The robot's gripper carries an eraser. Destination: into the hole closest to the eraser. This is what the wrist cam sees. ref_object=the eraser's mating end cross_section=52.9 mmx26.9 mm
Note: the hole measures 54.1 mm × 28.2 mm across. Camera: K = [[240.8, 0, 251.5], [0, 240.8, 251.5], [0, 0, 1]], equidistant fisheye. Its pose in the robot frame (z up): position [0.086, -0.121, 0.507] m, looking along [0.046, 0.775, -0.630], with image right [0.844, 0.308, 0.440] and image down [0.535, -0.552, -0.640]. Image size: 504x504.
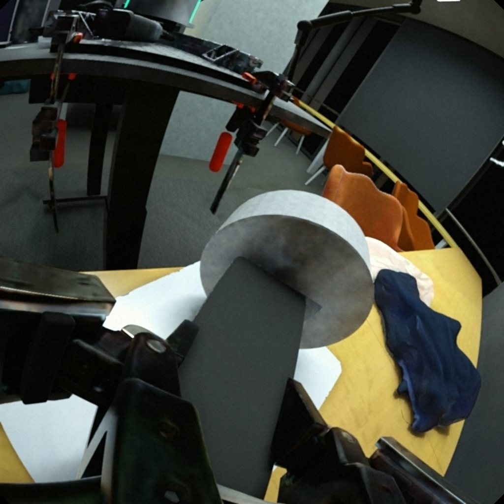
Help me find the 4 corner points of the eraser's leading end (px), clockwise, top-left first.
(242,254), (304,295), (281,317), (224,280)
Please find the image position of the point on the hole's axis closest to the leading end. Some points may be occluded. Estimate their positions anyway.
(278,307)
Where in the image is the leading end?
(263,288)
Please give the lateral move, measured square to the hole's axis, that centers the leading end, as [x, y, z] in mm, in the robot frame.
[16.9, 0.0, -8.3]
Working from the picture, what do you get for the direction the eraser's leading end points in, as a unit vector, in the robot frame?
[0.01, 0.99, -0.12]
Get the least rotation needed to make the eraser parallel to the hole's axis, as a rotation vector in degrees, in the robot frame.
[7, 0, 1]
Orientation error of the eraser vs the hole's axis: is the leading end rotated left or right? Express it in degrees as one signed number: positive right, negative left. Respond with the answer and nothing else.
-1.2
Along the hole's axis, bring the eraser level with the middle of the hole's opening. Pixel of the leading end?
(267,279)
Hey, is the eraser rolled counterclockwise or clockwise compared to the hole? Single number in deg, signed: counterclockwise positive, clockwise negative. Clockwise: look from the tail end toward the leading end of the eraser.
-0.8
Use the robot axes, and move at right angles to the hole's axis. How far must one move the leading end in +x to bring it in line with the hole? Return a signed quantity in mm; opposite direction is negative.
16.9
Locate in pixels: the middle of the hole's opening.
(281,298)
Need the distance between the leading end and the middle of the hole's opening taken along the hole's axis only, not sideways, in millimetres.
9.2 mm
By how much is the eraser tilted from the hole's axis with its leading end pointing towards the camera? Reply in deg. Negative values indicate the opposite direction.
-6.6
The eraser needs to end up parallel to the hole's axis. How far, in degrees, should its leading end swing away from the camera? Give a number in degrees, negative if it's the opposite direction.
-6.6
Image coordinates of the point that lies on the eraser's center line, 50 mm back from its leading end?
(239,348)
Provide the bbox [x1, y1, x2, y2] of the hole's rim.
[240, 265, 324, 325]
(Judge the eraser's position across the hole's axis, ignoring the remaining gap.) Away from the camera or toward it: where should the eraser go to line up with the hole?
Away from it
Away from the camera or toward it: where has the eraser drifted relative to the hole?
Toward it
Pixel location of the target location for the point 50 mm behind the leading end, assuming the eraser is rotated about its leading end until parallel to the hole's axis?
(235,353)
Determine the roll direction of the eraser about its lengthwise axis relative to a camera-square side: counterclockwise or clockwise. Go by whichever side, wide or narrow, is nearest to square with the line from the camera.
Clockwise
